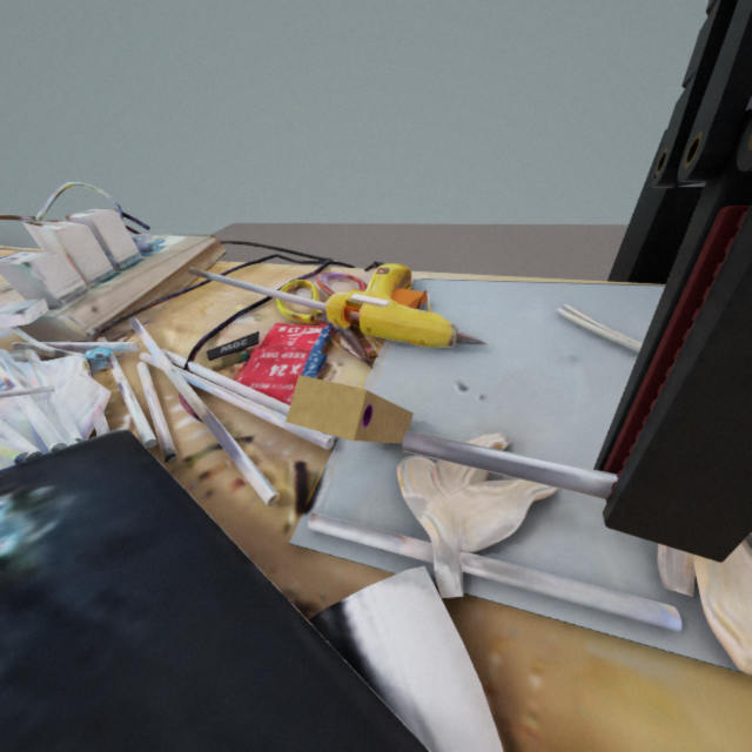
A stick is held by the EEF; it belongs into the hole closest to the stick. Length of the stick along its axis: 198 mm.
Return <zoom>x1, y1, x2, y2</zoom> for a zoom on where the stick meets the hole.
<zoom>300, 280, 540, 520</zoom>
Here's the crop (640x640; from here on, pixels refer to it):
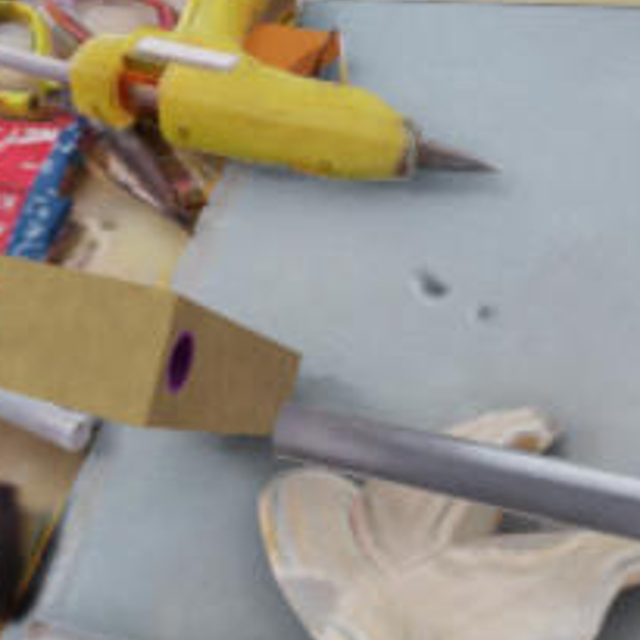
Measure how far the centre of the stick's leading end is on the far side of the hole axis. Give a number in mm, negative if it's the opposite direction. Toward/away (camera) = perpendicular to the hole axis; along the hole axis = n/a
-6.4
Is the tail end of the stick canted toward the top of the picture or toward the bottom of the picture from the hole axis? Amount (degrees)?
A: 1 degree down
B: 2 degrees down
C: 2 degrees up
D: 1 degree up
C
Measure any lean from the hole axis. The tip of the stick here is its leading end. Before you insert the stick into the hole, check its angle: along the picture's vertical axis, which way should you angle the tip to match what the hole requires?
Up
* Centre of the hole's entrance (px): (180, 361)
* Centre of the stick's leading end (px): (280, 428)
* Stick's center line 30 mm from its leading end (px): (533, 485)
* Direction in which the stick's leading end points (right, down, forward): [-0.91, -0.14, 0.38]
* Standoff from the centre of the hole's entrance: 17.6 mm
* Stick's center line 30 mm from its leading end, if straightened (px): (531, 494)
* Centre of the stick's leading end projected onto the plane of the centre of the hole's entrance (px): (155, 395)
